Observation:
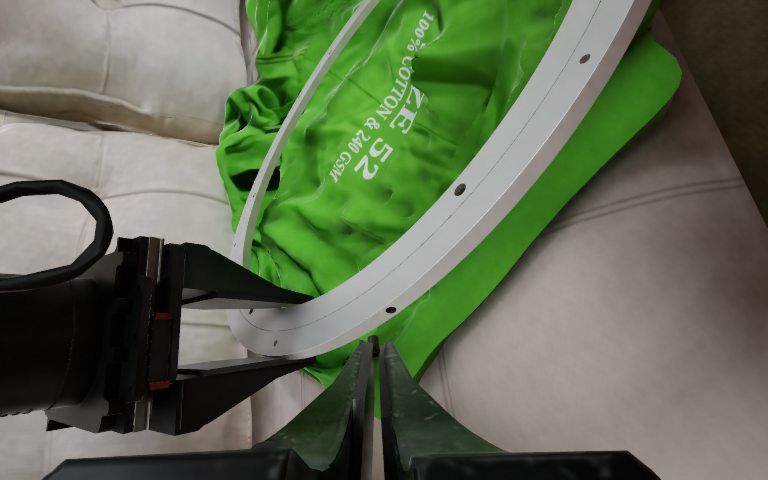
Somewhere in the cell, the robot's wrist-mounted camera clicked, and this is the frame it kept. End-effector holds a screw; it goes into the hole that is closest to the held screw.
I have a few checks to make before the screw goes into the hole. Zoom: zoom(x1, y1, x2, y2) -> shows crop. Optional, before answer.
zoom(330, 290, 430, 390)
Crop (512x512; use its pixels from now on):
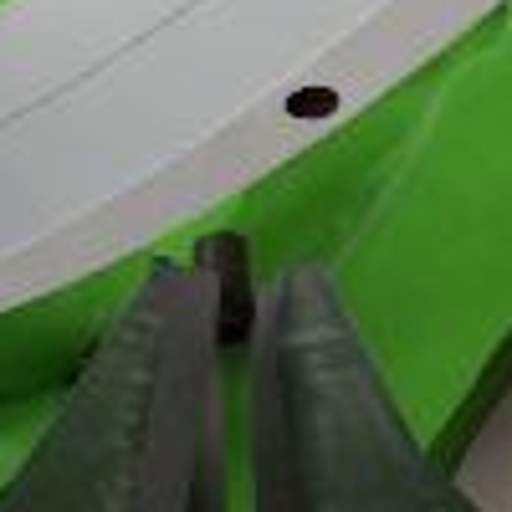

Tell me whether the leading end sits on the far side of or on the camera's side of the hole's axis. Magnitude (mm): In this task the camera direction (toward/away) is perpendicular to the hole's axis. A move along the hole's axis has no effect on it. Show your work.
Leading end at [220, 247], hole at [312, 103]
Gap along the axis ≈ 13.8 mm
Pushed straight in, it lands at [210, 92]
Its miss has a component of 19.3 px towards the camera
Scale that way ≈ 7.64 px/mm
Offset = 19.3 / 7.64 = 2.5 mm
Answer: camera's side, 2.5 mm

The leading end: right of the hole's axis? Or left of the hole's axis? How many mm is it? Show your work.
Leading end at [220, 247], hole at [312, 103]
Gap along the axis ≈ 13.8 mm
Pushed straight in, it lands at [210, 92]
Its miss has a component of 100.9 px left
Scale that way ≈ 12.83 px/mm
Offset = 100.9 / 12.83 = 7.9 mm
Answer: left, 7.9 mm

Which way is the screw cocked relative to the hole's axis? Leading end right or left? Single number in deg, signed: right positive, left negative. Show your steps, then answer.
Leading end at [220, 247]
10 mm back along its center line: [228, 372]
If it were straight, that would be at [228, 372]
The difference has a component of 0.0 px left
At about 14.42 px/mm, that's 0.0 / 14.42 = 0.0 mm
Its tail end leans asin(0.0 / 10) = 0° that way
Answer: 0

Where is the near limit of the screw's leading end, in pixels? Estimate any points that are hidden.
[218, 231]

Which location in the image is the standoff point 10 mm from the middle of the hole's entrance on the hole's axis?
[324, 212]

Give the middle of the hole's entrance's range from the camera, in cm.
16.7 cm

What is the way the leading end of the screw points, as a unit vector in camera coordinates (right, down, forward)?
[-0.07, -0.70, 0.71]

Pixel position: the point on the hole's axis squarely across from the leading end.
[328, 256]

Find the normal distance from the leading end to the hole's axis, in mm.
8.3 mm
